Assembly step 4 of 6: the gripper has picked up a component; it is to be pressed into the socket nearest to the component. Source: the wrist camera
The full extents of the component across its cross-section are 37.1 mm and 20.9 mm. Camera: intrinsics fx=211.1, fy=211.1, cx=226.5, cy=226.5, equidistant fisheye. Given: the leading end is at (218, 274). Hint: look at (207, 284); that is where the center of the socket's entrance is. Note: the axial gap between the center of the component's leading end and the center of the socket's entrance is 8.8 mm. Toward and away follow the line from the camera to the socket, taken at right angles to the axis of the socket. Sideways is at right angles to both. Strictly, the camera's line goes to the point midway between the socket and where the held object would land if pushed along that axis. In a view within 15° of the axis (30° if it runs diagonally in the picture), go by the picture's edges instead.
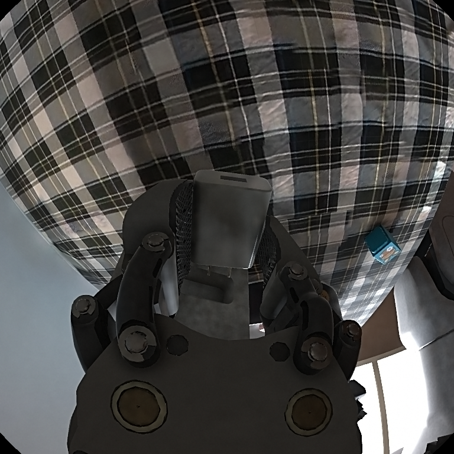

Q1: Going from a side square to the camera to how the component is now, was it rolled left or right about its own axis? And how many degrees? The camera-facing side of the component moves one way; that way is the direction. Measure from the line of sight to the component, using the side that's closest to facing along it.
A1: 4.8 degrees right

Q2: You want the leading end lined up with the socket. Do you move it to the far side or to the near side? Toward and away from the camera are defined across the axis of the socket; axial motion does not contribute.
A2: near side

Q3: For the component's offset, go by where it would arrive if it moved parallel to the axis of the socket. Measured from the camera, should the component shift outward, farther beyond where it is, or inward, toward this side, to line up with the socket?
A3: Inward

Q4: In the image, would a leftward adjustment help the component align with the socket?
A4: Yes

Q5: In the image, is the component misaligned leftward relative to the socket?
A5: No

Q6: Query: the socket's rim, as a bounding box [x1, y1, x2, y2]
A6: [175, 262, 234, 305]

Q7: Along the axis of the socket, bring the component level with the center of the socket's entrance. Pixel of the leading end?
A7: (213, 280)

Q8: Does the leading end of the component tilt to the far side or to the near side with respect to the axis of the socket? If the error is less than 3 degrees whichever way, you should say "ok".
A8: near side

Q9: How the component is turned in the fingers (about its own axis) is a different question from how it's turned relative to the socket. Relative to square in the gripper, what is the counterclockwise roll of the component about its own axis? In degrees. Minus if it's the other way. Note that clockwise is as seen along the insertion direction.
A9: 1.2

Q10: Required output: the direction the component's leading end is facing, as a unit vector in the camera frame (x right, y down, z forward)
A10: [-0.13, 0.84, 0.52]

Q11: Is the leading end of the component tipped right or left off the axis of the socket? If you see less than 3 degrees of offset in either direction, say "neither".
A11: right

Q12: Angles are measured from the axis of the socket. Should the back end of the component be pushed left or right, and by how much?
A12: Right, 18.3°

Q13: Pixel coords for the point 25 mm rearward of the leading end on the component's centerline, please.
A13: (223, 243)

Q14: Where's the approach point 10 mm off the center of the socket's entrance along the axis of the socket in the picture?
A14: (212, 276)
